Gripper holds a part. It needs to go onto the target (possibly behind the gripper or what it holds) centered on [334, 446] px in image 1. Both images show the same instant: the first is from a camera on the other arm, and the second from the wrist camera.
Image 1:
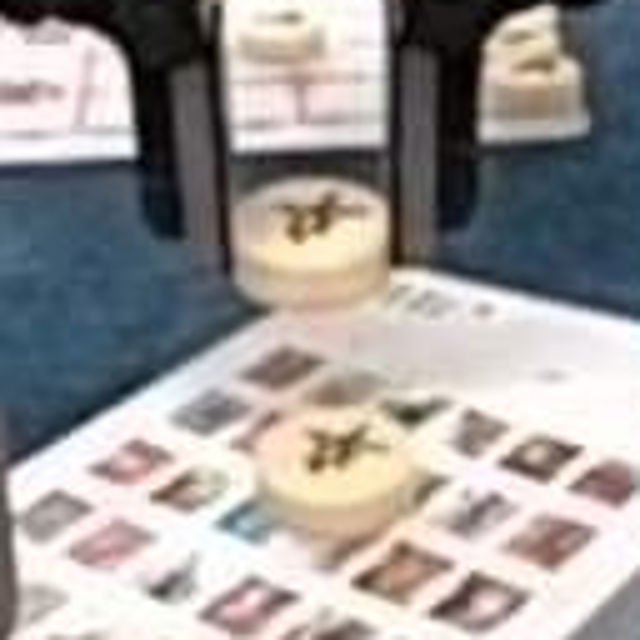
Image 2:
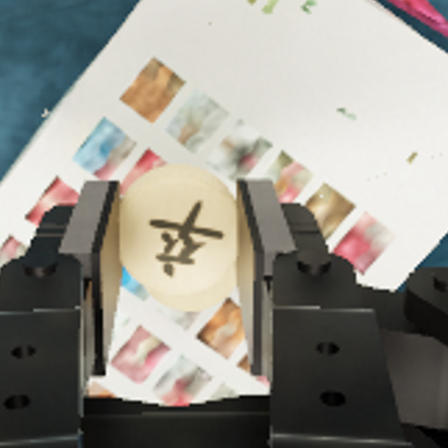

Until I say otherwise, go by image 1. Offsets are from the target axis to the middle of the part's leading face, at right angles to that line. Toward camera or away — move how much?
17 mm toward the camera.
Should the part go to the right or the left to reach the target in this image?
The right
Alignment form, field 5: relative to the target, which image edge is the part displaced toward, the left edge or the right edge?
Left edge
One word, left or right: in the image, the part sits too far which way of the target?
left
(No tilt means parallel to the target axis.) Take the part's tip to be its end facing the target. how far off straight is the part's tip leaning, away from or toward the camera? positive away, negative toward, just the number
+5°
